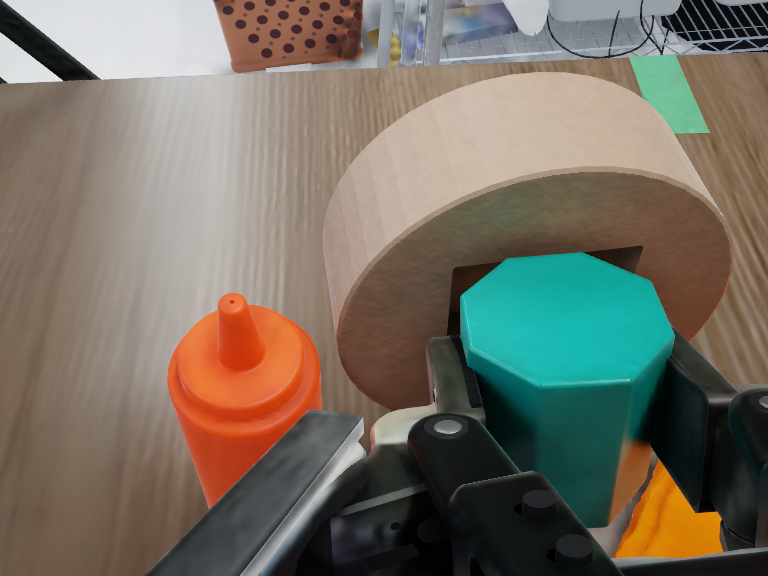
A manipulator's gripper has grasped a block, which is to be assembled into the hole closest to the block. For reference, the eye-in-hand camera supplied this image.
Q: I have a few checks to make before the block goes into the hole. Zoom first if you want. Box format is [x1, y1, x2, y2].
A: [270, 126, 720, 576]
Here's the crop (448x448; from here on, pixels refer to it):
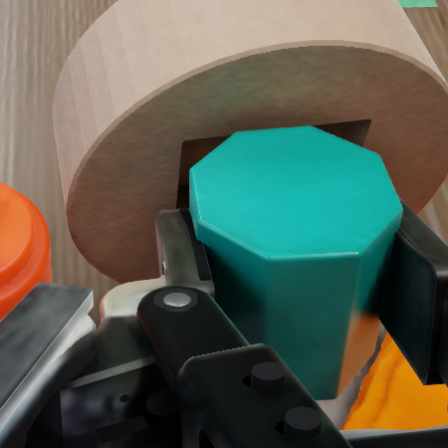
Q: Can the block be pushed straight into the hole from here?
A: Not yet. Tilt the block's back end 13.4° away from the viewer, pivoting on its leading end. Move the block 9.3 mm away from the viewer. Then push it straight in.
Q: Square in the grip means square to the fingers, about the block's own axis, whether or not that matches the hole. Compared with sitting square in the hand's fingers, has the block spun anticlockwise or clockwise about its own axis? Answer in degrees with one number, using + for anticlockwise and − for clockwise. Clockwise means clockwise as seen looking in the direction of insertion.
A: 0.2
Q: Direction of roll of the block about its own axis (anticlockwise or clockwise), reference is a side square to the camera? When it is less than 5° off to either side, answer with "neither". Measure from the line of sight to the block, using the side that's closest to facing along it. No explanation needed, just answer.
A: Clockwise
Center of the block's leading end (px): [268, 201]
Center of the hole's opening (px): [264, 194]
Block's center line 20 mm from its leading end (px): [288, 266]
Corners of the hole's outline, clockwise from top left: [182, 140], [372, 118], [331, 237], [171, 258]
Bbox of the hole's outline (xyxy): [171, 118, 372, 258]
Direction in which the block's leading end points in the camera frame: [-0.05, -0.60, 0.80]
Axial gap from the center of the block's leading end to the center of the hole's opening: 8.8 mm
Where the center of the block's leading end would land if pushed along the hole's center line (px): [257, 171]
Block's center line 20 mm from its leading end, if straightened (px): [294, 279]
